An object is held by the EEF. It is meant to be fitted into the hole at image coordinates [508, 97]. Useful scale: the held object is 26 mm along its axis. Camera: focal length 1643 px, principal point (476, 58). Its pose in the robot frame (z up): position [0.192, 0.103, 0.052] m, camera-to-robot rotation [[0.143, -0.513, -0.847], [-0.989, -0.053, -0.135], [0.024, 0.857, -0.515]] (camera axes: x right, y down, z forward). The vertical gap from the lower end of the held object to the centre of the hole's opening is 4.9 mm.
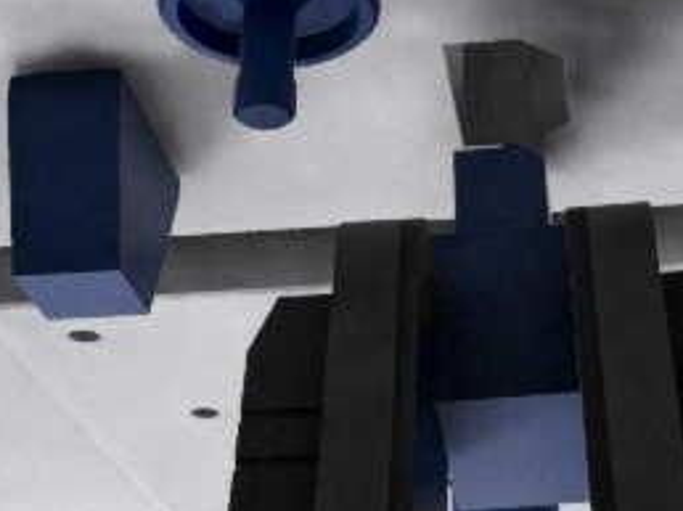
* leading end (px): (505, 198)
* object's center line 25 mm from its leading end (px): (517, 446)
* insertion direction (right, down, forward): [-0.02, -0.86, 0.51]
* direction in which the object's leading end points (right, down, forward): [-0.03, -0.78, 0.63]
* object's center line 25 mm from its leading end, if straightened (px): (515, 461)

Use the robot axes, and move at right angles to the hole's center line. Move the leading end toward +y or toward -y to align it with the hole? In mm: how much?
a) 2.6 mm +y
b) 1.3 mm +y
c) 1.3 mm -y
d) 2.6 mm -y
b

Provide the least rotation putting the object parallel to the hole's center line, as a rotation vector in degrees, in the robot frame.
[1, -8, 0]

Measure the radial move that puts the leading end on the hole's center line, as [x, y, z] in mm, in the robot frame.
[10.3, 1.3, 0.0]

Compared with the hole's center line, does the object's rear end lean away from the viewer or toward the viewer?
toward

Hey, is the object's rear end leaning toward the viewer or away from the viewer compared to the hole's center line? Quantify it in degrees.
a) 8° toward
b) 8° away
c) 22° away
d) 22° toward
a

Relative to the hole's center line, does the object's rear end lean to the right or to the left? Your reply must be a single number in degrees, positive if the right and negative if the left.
1

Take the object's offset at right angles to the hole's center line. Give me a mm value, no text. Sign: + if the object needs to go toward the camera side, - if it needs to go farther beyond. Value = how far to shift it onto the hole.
10.4

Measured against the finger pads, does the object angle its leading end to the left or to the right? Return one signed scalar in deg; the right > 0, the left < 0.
0
